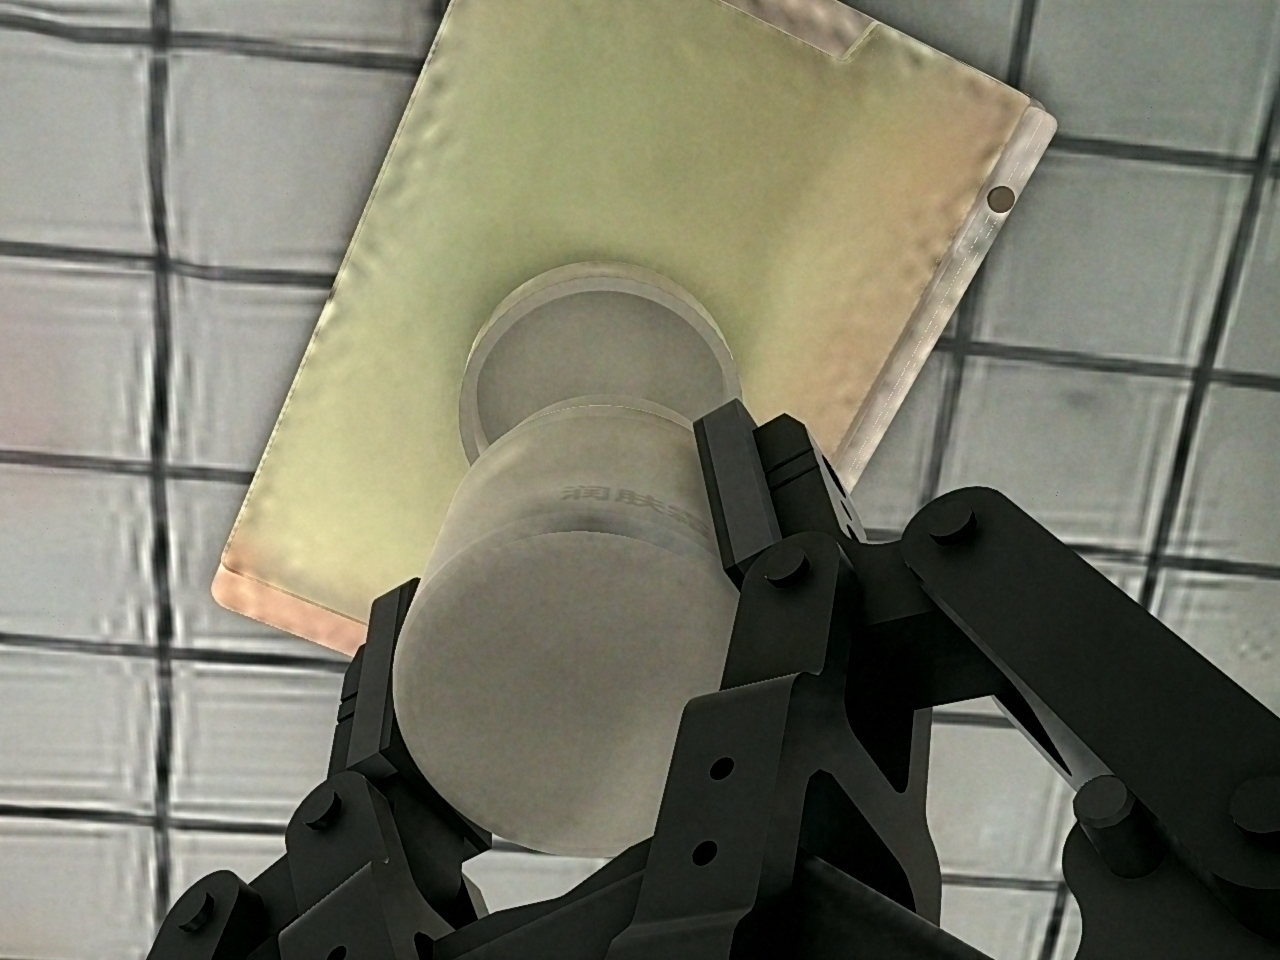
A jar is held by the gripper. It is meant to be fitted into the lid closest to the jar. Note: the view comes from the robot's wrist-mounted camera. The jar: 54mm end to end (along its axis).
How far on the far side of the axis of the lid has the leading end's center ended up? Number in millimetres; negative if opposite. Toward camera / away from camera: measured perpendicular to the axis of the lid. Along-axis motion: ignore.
11.5
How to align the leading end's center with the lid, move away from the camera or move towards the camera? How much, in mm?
towards, 11.5 mm
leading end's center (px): (608, 520)
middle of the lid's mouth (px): (601, 417)
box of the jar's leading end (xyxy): [475, 395, 741, 636]
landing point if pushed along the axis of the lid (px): (606, 482)
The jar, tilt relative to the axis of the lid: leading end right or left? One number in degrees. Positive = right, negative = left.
4.4
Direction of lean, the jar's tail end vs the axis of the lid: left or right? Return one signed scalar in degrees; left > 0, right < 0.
4.4
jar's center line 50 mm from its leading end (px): (586, 689)
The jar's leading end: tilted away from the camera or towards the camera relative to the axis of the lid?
towards
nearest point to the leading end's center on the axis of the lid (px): (603, 451)
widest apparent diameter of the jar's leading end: 267 px
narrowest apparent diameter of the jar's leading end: 242 px
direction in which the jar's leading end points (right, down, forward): [0.03, -0.39, 0.92]
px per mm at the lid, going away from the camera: 5.8
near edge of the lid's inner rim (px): (594, 289)
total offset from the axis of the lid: 11.5 mm
